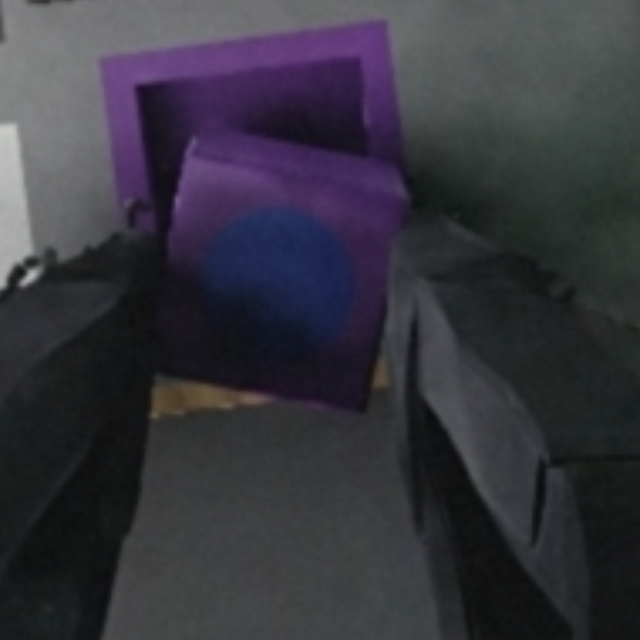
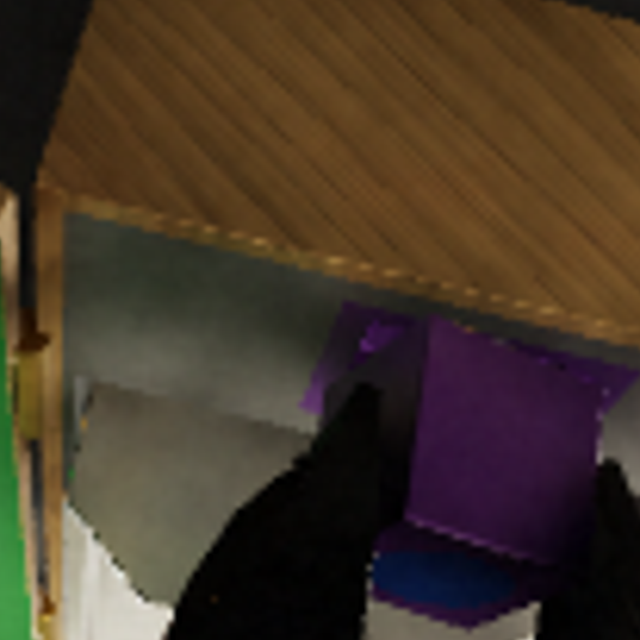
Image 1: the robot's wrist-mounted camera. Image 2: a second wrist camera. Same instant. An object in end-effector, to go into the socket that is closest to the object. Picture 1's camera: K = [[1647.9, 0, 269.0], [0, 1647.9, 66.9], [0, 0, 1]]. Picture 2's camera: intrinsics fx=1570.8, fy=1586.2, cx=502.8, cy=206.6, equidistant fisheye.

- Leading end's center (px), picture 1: [278, 241]
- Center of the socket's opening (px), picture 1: [261, 183]
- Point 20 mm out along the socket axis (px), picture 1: [257, 195]
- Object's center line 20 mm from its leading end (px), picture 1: [276, 281]
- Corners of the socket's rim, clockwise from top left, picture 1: [133, 83], [362, 57], [388, 282], [159, 308]
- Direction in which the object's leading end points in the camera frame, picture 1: [0.02, -0.09, 1.00]
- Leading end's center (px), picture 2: [462, 385]
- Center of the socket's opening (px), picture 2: [461, 391]
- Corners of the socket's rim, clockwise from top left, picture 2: [372, 320], [606, 377], [537, 452], [329, 404]
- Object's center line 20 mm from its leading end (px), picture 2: [441, 561]
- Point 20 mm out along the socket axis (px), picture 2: [434, 565]
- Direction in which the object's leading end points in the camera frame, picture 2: [0.09, -0.82, 0.57]
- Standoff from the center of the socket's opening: 2.0 mm
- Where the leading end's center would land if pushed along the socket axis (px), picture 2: [464, 368]
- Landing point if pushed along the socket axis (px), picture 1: [278, 240]

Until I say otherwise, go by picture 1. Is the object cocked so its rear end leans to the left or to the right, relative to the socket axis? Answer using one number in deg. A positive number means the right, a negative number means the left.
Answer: 0

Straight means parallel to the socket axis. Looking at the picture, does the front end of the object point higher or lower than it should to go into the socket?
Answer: higher

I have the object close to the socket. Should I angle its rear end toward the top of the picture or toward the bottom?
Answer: Top

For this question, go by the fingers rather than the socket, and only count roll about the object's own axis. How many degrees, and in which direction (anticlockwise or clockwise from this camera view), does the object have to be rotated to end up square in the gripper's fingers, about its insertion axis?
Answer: 11°, anticlockwise

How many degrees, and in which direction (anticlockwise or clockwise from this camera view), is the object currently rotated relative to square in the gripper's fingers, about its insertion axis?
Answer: 11°, clockwise

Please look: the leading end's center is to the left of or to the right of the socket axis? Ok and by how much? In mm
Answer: Right, 2.0 mm

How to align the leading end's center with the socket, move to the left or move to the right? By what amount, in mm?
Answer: Left, 2.0 mm

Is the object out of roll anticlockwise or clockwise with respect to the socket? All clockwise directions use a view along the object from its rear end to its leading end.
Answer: Clockwise

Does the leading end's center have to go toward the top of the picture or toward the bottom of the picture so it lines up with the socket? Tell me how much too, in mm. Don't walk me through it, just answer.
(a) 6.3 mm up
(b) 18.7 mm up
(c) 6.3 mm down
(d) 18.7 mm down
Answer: a
